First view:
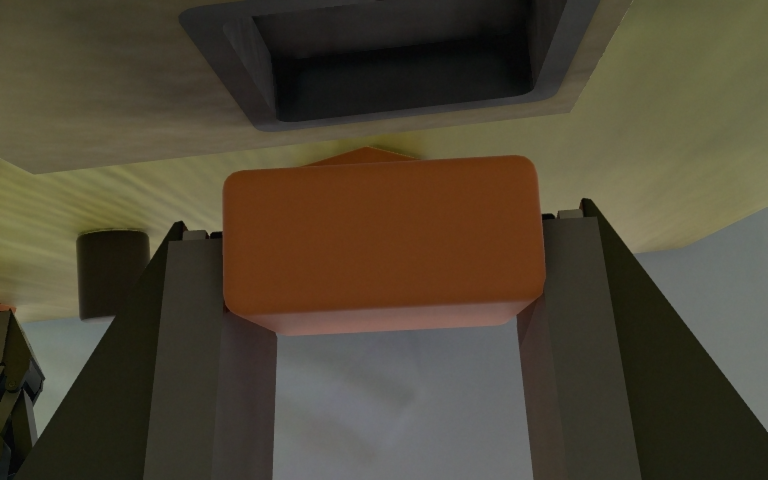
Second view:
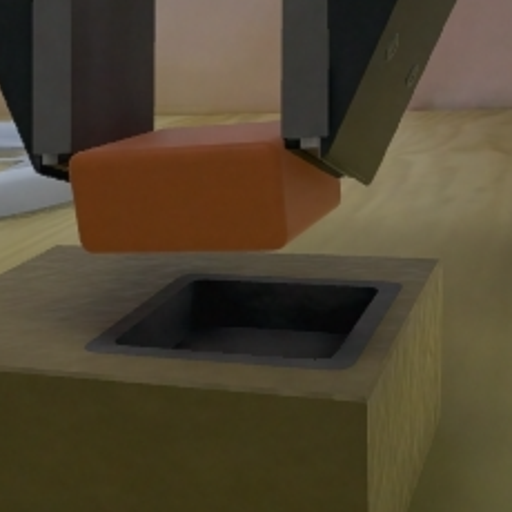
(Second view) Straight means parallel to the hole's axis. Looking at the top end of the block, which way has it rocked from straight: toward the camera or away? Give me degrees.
Away from the camera, 3°
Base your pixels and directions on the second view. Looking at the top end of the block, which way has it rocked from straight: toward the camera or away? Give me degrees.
Away from the camera, 3°
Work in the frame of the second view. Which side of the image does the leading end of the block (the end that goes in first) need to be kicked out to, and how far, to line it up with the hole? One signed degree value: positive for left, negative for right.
2°
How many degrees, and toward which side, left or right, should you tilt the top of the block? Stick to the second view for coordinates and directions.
2 degrees, right
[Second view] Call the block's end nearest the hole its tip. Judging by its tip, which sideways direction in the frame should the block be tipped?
Left
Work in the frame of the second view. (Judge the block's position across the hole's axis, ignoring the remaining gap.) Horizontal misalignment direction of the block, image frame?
left
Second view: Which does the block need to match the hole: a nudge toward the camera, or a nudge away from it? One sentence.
It needs a nudge away from the camera.
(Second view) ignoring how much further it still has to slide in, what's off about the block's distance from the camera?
it's too close
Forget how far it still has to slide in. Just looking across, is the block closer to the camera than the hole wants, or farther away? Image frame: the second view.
closer
